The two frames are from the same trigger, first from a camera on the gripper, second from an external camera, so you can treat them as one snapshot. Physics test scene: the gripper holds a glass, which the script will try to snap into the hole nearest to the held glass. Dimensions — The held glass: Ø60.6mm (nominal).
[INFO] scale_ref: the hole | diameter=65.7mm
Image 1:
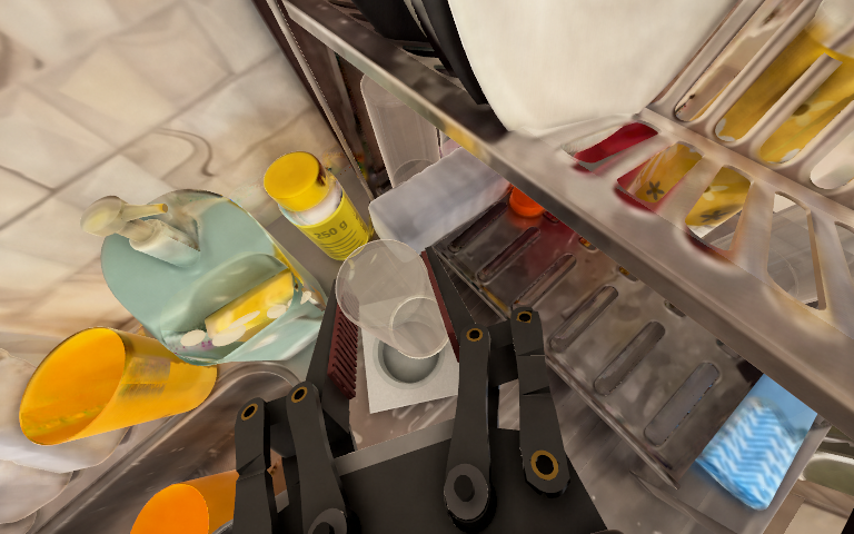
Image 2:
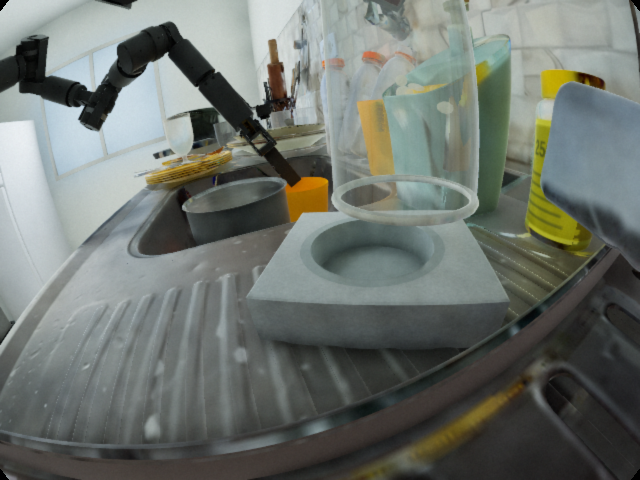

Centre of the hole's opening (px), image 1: [408, 349]
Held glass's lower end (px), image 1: [420, 325]
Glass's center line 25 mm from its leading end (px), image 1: [415, 320]
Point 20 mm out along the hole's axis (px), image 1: [404, 347]
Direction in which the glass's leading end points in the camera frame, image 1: [0.14, 0.38, 0.91]
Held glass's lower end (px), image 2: [405, 198]
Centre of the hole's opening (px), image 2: [372, 243]
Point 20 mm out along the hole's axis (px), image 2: [370, 207]
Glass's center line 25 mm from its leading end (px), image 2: [404, 137]
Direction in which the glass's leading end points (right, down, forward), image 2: [0.10, 0.90, 0.43]
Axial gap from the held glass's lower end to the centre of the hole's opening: 31 mm
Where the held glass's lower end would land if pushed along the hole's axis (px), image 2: [403, 263]
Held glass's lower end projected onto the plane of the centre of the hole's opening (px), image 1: [424, 330]

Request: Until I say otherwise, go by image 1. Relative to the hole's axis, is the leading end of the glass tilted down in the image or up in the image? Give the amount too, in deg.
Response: 1° down

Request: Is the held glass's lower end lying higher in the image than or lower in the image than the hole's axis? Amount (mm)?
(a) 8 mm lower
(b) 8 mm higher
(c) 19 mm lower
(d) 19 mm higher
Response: d

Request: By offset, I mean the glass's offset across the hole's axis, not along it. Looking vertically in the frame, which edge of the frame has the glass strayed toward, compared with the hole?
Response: The top edge

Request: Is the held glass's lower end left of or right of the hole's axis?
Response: Right

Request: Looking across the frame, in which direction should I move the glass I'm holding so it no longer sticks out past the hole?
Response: To the left.

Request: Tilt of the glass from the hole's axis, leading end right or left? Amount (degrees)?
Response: 1° right
